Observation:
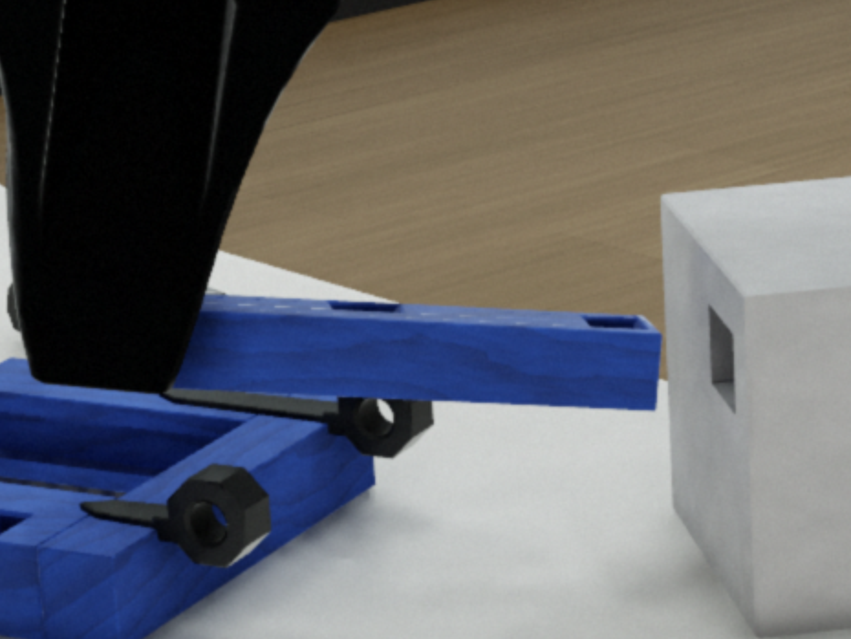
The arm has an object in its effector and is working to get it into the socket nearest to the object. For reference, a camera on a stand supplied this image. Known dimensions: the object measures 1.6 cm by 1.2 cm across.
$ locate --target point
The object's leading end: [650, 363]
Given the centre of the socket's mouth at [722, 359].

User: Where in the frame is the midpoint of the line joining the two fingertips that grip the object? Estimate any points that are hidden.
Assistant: [90, 351]
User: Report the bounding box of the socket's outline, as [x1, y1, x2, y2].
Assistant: [708, 303, 735, 415]
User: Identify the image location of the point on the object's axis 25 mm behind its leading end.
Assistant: [489, 355]
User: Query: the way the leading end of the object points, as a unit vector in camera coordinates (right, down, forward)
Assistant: [0.99, 0.05, 0.14]
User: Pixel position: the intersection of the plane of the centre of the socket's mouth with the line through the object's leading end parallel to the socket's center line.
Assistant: [721, 356]
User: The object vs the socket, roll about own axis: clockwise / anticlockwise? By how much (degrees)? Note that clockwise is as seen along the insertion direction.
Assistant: Anticlockwise, 6°
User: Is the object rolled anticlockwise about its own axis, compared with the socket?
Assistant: Yes
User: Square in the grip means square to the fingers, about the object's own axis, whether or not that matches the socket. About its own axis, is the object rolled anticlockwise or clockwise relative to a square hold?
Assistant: Anticlockwise
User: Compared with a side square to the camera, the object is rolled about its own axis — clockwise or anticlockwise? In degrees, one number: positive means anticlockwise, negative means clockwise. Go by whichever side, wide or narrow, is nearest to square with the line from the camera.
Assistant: -10
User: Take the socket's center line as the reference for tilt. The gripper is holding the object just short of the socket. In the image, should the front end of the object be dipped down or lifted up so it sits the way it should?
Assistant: up
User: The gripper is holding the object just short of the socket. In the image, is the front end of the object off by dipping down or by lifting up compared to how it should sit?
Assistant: down
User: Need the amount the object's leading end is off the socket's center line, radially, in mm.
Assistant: 0.5 mm
